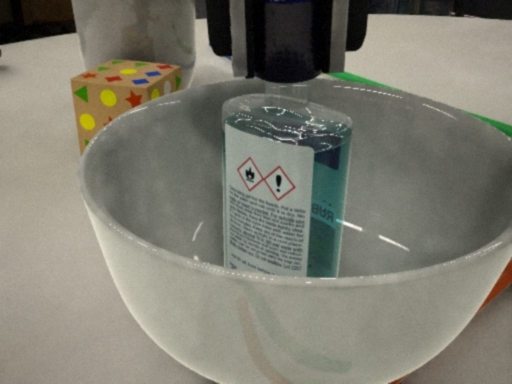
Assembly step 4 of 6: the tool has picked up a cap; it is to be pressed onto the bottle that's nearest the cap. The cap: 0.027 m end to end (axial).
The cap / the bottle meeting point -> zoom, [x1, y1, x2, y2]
[200, 0, 360, 160]
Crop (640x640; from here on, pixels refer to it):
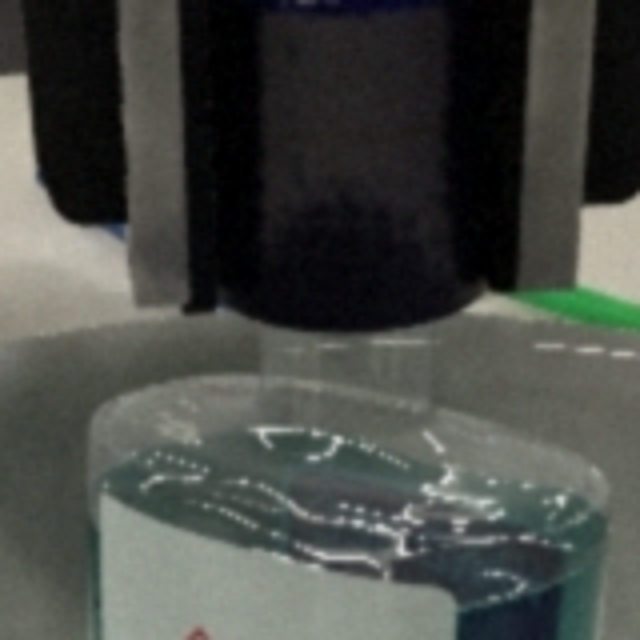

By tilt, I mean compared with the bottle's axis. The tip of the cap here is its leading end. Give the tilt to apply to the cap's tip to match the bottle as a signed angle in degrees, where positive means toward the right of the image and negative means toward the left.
-2.9°

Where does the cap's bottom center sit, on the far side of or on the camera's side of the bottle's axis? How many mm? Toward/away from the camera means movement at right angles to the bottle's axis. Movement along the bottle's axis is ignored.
Camera's side, 2 mm

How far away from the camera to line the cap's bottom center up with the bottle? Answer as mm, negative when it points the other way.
2

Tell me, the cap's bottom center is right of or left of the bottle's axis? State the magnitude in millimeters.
0 mm

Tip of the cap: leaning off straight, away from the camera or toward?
Away

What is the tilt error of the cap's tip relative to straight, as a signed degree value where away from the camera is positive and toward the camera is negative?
+6.1°
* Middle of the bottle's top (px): (343, 405)
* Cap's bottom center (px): (351, 277)
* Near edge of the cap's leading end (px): (350, 336)
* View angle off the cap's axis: 67.7 degrees
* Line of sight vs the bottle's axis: 70.6 degrees
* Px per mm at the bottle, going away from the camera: 3.9
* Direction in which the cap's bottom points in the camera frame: [0.05, 0.82, 0.57]

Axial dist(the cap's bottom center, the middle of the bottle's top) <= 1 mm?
No
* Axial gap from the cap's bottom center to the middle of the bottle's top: 12 mm
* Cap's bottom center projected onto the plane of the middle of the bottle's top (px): (346, 412)
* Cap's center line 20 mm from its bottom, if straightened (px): (361, 31)
